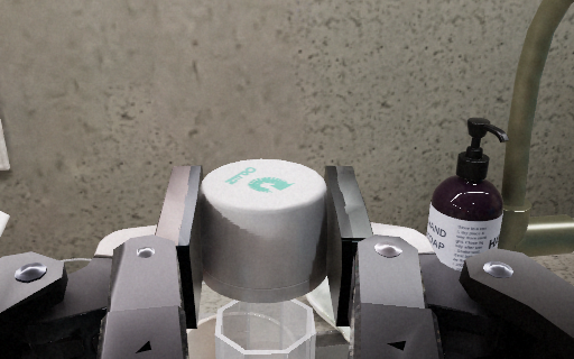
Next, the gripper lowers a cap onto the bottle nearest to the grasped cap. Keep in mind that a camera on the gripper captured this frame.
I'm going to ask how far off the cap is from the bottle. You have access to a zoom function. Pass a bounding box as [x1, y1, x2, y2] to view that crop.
[170, 109, 420, 359]
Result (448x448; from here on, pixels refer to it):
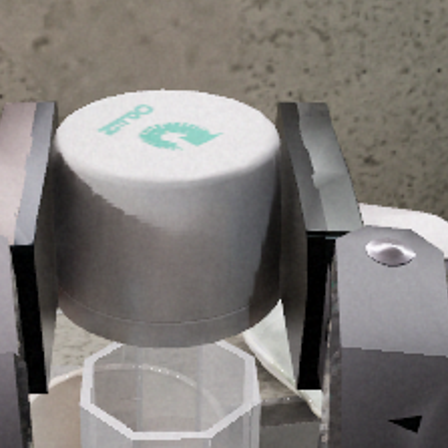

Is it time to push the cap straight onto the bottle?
Not yet. Move the cap 2.5 mm toward the camera. Then guide it straight on.

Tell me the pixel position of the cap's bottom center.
(167, 280)

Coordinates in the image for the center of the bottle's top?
(170, 380)

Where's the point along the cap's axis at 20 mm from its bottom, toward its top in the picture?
(167, 152)

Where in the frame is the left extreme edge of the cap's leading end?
(50, 281)

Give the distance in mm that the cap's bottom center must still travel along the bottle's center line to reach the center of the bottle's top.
15.4 mm

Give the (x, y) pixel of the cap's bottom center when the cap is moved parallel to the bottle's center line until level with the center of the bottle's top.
(167, 369)

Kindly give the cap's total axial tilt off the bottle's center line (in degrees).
1°
